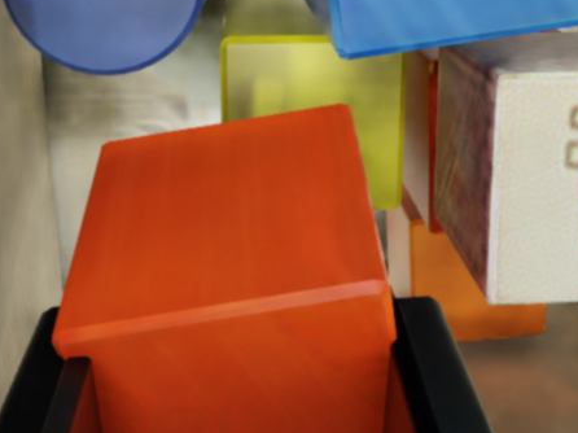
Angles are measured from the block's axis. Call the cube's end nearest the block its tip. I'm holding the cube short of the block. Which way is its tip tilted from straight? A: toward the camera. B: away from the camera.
A

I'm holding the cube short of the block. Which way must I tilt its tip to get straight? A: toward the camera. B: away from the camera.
B

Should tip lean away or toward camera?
away

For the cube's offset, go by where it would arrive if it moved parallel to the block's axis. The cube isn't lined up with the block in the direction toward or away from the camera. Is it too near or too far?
Too far

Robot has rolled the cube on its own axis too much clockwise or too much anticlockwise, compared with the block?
anticlockwise

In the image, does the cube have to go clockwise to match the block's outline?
Yes.

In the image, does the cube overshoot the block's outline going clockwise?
No.

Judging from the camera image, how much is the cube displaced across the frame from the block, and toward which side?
10.7 mm toward the left

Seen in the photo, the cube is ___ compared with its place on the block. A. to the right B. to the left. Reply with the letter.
B

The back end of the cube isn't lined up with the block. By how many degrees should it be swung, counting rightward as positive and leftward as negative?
+3°
